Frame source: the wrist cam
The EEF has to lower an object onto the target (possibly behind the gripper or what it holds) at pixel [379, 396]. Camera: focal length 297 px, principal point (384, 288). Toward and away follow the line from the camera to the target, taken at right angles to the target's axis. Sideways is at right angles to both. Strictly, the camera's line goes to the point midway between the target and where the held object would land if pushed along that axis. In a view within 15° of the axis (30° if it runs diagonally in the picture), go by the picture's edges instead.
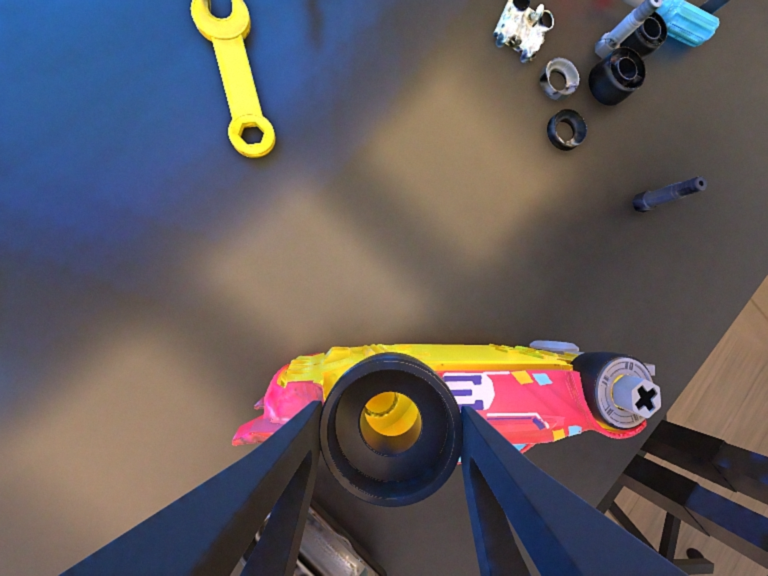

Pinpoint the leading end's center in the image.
(391, 407)
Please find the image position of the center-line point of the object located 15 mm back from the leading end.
(390, 423)
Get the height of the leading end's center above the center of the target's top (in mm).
26
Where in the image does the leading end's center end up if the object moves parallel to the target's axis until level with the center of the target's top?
(379, 389)
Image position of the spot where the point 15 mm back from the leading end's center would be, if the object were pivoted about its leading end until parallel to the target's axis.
(400, 422)
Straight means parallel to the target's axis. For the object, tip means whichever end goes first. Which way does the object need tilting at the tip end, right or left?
Left
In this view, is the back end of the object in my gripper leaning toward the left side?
Yes
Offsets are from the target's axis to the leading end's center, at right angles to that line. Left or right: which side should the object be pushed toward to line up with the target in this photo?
left
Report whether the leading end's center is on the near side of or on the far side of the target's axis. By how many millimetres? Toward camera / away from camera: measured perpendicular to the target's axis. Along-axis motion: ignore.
3 mm to the near side
